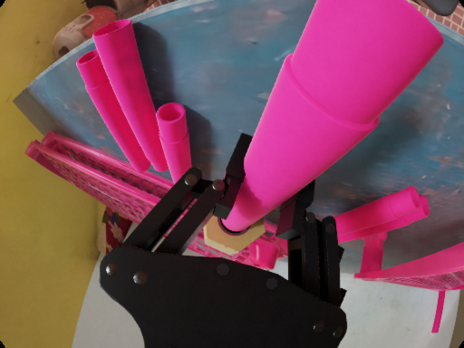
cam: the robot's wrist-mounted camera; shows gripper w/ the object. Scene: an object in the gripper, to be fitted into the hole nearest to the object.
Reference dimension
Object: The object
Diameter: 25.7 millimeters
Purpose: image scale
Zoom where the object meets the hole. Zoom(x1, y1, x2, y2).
zoom(190, 160, 290, 260)
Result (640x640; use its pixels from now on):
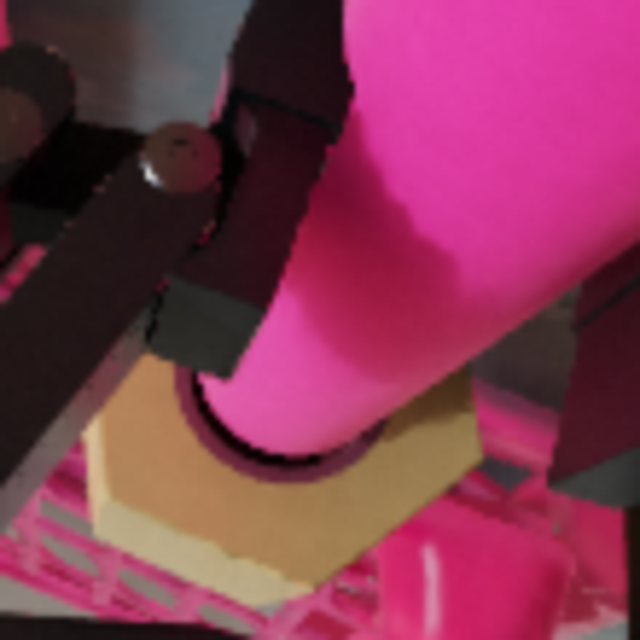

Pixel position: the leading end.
(294, 360)

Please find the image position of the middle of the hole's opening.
(287, 372)

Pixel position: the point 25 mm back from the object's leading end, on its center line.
(328, 319)

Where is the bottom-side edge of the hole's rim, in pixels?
(287, 469)

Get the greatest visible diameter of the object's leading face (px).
191

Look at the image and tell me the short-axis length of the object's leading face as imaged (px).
184

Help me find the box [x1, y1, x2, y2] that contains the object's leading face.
[198, 268, 388, 455]

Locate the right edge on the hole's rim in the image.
(383, 374)

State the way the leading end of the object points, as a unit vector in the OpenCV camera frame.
[-0.14, 0.40, 0.91]

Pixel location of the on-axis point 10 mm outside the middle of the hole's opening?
(300, 355)

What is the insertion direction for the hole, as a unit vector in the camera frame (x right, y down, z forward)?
[-0.16, 0.43, 0.89]

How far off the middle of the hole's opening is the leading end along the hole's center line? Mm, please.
Hard to tell at this size: probably 0 to 11 mm. A closer look would help.

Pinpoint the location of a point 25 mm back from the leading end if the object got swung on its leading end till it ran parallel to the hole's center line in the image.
(332, 312)

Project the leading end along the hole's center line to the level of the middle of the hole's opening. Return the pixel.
(288, 368)

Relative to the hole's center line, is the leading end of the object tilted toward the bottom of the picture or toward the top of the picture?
up

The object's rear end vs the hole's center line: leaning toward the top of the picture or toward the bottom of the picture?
down

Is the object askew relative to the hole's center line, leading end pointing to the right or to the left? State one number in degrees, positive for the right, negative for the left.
1

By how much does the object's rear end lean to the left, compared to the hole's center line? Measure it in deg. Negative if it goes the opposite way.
1
